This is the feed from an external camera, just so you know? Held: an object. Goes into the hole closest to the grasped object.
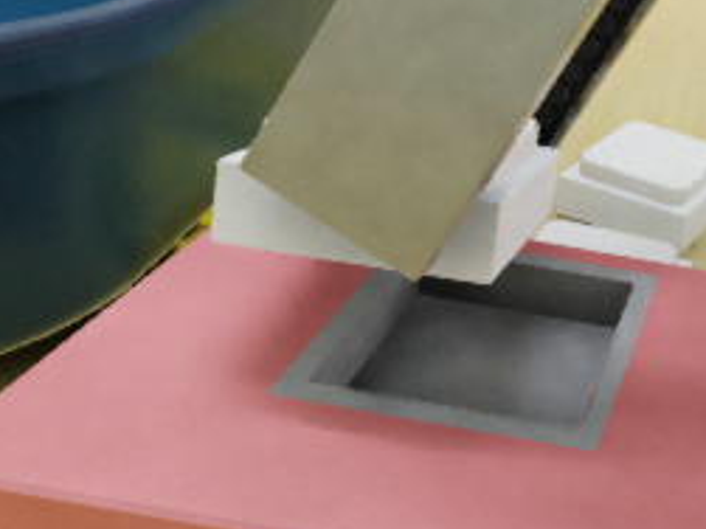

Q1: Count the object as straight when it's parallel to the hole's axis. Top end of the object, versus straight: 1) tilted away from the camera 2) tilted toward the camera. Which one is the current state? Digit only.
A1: 1

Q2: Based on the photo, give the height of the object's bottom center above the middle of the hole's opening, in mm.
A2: 13.5

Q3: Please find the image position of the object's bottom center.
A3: (401, 226)

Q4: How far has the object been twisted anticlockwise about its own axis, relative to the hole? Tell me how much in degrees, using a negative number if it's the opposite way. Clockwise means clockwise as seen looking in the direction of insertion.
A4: 2.5

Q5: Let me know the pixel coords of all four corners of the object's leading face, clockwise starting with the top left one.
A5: (208, 242), (330, 179), (551, 214), (490, 285)

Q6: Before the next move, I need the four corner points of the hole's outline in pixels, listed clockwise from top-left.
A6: (419, 245), (634, 283), (576, 428), (306, 381)

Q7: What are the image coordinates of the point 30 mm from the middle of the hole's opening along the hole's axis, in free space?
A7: (502, 121)

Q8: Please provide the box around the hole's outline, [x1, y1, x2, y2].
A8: [306, 245, 634, 428]

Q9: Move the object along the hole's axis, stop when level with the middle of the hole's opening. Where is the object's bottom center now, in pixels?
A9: (398, 315)

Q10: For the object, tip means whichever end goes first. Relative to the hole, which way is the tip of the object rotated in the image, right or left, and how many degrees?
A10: Left, 4.2 degrees

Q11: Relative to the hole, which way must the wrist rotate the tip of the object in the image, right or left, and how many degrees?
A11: Right, 4.2 degrees

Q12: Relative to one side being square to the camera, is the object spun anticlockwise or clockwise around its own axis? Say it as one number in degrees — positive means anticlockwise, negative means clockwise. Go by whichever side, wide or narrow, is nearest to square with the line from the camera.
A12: -18.0

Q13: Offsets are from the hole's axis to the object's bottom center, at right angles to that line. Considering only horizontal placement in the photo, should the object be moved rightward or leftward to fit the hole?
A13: It should be moved rightward.

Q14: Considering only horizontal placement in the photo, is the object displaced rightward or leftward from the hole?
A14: It's displaced leftward.
